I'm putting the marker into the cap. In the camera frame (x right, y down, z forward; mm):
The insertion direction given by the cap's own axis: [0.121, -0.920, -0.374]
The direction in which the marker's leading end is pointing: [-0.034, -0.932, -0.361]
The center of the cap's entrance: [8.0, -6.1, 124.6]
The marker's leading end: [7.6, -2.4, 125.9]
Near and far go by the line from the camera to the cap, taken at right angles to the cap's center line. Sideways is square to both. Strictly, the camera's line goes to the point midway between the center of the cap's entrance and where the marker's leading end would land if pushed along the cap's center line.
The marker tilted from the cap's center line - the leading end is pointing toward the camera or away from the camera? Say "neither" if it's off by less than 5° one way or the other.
neither
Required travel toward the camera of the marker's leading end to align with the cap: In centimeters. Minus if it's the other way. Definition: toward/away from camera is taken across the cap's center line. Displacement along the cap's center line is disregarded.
-0.02
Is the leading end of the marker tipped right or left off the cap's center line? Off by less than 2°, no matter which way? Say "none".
Left
